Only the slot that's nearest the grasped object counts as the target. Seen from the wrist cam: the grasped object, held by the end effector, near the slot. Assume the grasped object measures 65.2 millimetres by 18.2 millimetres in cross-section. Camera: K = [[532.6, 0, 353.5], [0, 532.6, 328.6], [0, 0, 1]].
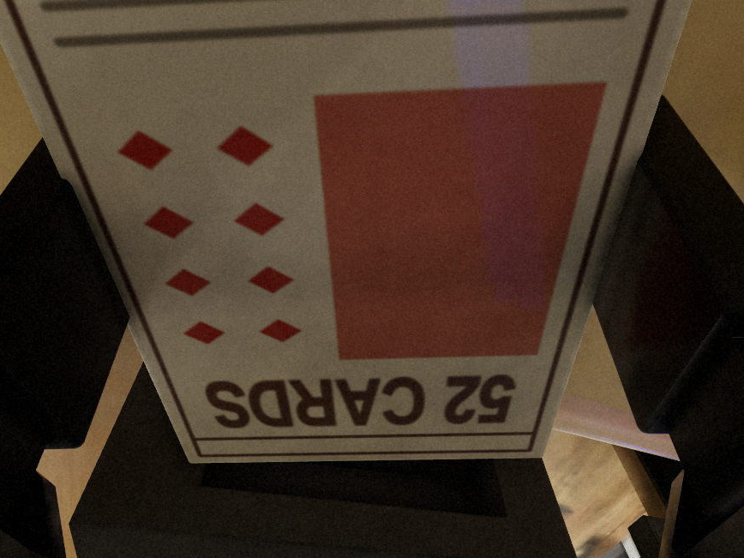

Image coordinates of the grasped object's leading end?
[363, 422]
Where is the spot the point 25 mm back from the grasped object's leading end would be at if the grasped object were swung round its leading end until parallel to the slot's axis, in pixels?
[392, 322]
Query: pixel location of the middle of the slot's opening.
[354, 464]
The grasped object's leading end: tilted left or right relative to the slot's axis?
Right
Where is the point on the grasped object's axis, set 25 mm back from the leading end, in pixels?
[357, 327]
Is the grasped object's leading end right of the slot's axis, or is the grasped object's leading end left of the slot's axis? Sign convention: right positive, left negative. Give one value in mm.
-0.7
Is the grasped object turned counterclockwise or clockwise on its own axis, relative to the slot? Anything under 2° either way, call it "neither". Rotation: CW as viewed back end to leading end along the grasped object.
neither
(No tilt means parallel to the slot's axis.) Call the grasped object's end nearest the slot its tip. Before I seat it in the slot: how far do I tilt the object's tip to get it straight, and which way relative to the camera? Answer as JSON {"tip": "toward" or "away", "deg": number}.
{"tip": "toward", "deg": 7}
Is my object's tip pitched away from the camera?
Yes.
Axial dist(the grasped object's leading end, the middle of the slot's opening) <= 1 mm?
No
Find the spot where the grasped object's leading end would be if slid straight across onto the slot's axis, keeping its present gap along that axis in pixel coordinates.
[369, 414]
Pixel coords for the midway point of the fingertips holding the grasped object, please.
[351, 152]
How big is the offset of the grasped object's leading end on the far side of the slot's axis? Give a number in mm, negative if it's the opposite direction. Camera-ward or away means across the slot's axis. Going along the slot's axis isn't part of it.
-2.7
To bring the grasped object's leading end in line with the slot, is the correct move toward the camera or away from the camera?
Away
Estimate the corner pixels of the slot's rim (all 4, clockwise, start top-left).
[210, 414], [490, 447], [508, 518], [190, 485]
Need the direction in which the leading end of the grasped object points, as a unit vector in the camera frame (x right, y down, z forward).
[0.05, 0.74, 0.67]
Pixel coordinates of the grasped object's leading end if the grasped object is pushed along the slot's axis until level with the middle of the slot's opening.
[348, 473]
